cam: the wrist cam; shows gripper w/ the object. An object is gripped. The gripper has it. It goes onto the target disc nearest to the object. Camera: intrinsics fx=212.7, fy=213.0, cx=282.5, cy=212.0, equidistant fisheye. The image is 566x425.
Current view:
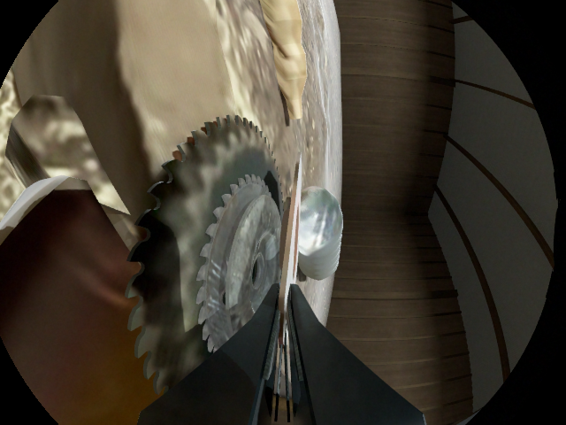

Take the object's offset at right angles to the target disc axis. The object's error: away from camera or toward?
Away from the camera.

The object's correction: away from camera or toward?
Toward the camera.

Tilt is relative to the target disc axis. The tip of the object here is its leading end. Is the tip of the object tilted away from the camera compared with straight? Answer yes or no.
no

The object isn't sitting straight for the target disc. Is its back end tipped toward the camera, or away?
Away

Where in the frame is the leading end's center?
(283, 240)

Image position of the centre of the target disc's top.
(266, 269)

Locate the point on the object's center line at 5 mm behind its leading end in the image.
(291, 240)

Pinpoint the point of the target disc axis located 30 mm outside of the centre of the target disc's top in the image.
(318, 274)

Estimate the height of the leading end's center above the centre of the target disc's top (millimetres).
5 mm

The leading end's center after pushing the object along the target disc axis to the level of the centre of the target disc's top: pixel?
(275, 239)

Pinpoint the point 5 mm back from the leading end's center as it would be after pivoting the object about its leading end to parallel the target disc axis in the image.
(291, 240)
